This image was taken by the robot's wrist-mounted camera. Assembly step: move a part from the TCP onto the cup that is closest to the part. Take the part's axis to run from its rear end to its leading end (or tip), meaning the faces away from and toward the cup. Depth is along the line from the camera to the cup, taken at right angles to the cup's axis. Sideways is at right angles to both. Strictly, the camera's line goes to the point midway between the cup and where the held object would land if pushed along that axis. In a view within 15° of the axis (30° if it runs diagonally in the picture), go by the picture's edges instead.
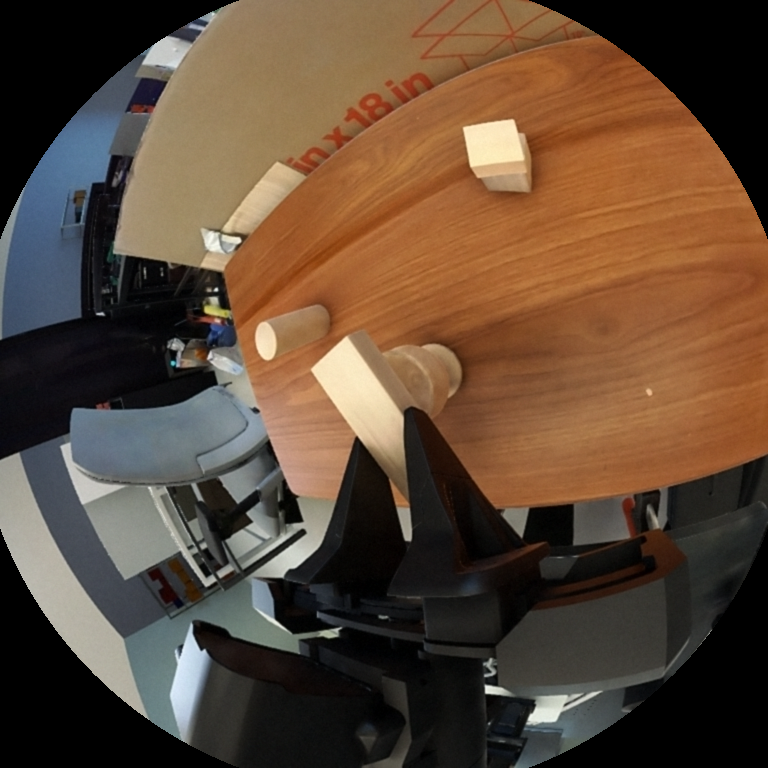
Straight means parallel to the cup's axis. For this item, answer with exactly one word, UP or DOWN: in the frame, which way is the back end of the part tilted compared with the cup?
DOWN
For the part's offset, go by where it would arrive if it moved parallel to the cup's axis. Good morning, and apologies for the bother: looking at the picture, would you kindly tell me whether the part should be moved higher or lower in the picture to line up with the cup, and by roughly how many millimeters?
Higher, by 13.5 mm
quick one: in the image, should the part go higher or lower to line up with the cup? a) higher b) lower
a
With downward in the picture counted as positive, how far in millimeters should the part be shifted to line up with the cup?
-13.5 mm
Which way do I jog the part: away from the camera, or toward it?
away
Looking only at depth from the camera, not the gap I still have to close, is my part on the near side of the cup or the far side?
It's on the near side.
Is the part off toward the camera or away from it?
toward
